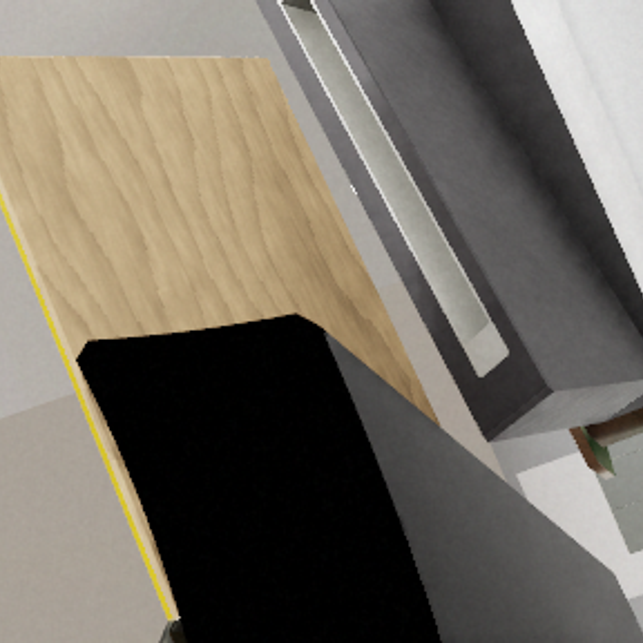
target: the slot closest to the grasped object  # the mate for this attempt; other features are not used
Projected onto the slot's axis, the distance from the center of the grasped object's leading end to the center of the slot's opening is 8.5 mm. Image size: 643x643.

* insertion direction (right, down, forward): [0.73, -0.02, 0.69]
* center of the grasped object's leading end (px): [356, 260]

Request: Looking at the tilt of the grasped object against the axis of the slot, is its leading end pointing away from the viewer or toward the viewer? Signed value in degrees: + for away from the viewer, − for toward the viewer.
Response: 4

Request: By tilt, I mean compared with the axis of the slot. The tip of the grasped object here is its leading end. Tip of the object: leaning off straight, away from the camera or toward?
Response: Away

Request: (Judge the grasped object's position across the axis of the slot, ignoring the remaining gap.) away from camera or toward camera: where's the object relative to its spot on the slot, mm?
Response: toward camera, 8 mm

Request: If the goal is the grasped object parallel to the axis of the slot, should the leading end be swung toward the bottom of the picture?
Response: yes

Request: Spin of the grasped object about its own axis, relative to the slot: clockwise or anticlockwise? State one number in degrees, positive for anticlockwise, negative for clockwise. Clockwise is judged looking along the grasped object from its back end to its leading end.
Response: -11

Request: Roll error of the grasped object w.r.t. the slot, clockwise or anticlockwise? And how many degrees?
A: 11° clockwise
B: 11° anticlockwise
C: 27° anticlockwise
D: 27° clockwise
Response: A
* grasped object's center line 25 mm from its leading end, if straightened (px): [219, 256]
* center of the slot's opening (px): [373, 144]
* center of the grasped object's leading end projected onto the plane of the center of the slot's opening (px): [395, 261]
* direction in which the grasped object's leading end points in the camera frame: [0.69, -0.20, 0.70]
